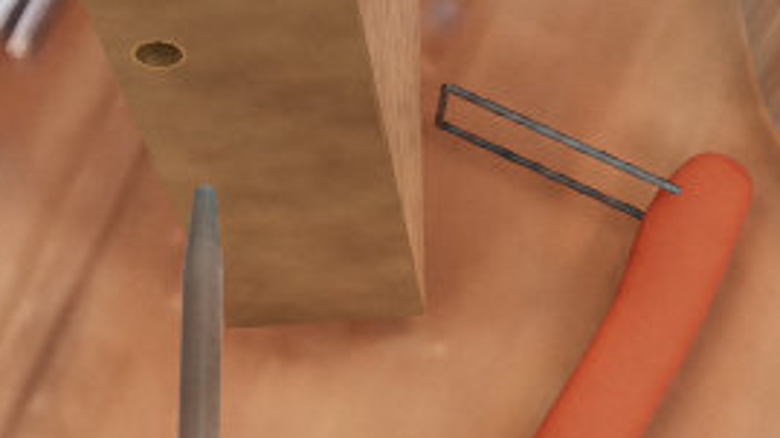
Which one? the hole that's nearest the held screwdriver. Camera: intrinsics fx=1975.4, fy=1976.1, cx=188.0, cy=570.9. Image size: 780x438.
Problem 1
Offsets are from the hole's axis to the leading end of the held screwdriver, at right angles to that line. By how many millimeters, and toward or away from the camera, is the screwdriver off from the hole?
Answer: 3.1 mm away from the camera.

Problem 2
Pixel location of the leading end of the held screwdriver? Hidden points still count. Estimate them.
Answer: (205, 190)

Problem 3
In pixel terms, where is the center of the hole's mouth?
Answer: (158, 54)

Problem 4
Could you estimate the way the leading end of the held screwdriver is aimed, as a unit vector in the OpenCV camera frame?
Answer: [0.02, -0.94, 0.33]

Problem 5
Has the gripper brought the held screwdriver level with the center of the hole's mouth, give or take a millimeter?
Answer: No

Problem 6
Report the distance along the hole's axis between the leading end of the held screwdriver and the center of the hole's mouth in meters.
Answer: 0.0148 m

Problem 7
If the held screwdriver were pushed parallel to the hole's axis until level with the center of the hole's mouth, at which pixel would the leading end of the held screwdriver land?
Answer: (207, 71)

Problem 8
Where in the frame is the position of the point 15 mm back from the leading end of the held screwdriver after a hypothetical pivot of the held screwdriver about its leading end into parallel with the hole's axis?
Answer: (202, 317)

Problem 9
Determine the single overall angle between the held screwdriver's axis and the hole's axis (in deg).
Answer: 2
